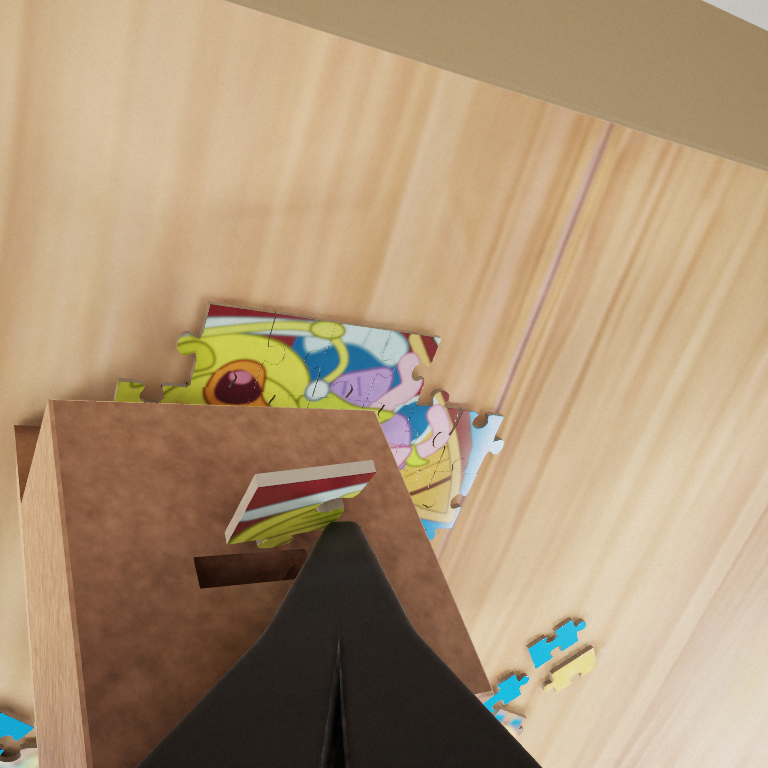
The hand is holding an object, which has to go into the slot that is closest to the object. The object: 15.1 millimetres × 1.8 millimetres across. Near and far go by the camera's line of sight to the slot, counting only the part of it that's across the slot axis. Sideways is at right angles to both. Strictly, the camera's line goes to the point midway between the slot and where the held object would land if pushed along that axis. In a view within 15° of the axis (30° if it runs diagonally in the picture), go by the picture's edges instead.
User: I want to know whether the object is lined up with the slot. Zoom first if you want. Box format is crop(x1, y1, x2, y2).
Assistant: crop(90, 320, 390, 620)
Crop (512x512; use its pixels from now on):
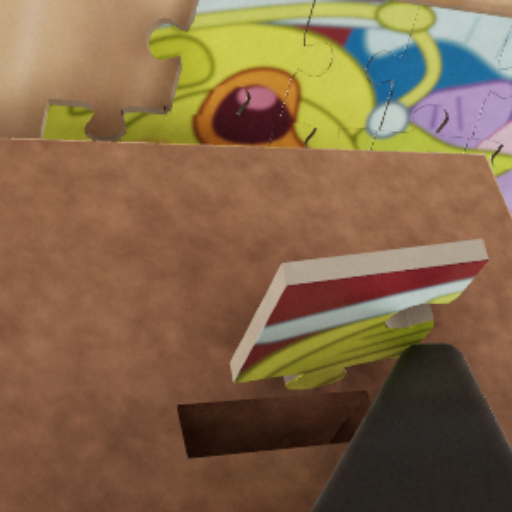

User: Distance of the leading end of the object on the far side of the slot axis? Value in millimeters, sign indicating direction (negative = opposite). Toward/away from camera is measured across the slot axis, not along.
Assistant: 0

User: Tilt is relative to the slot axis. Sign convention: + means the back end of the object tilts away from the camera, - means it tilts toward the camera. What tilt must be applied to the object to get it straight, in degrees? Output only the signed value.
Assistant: +16

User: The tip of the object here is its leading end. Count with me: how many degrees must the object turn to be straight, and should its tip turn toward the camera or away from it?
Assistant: 16 degrees, toward the camera.
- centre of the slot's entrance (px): (282,422)
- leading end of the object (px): (308,378)
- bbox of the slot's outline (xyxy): [176, 390, 382, 458]
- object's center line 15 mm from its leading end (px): (352,314)
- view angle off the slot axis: 36°
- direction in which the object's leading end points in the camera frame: [-0.34, 0.49, 0.80]
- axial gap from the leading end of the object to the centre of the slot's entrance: 7 mm
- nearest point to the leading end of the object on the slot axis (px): (311,377)
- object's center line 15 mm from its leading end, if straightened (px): (374,276)
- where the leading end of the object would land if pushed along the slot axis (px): (280,423)
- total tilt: 16°
